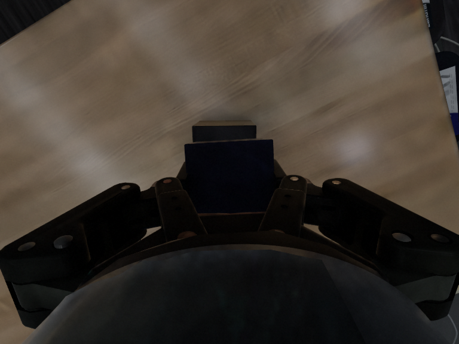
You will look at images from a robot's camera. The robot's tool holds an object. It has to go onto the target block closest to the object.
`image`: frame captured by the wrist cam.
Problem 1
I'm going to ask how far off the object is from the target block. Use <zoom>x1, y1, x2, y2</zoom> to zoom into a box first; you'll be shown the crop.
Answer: <zoom>140, 50, 300, 210</zoom>
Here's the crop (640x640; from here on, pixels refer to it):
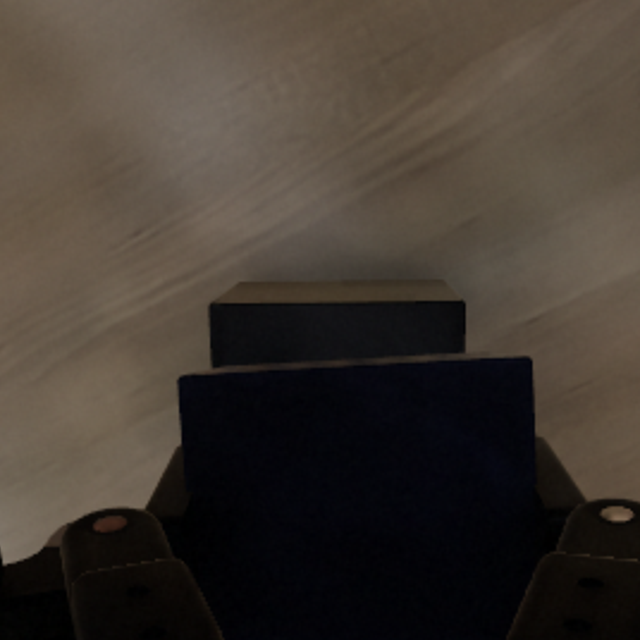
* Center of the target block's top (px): [338, 428]
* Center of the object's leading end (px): [362, 488]
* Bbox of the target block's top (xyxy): [206, 300, 466, 547]
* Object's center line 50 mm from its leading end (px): [363, 542]
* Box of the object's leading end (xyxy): [223, 351, 496, 621]
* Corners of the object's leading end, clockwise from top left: [223, 366], [487, 351], [496, 607], [242, 621]
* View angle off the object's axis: 9°
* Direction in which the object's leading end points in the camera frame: [0.00, -0.15, 0.99]
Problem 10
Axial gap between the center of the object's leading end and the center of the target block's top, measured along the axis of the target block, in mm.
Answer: Unclear from nearly end-on: probably 59 to 87 mm. A side view would settle it.
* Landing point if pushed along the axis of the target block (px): [363, 409]
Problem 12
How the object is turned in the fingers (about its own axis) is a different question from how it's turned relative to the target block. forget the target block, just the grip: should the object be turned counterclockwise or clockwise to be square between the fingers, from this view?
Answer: clockwise
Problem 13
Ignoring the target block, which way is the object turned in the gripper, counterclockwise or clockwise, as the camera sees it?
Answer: It's turned counterclockwise in the gripper.
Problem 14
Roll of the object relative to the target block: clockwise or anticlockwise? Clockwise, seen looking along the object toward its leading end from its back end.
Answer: Anticlockwise
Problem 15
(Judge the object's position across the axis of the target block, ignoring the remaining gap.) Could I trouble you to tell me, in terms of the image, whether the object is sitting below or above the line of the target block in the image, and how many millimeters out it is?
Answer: Above, 5 mm
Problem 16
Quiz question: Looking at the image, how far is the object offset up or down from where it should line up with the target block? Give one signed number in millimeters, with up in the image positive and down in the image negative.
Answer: +5 mm
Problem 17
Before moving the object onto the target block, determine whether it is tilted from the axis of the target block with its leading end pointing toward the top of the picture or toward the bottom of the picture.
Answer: Down
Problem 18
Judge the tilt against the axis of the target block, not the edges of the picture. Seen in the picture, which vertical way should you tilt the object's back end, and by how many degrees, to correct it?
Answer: Down, 8°
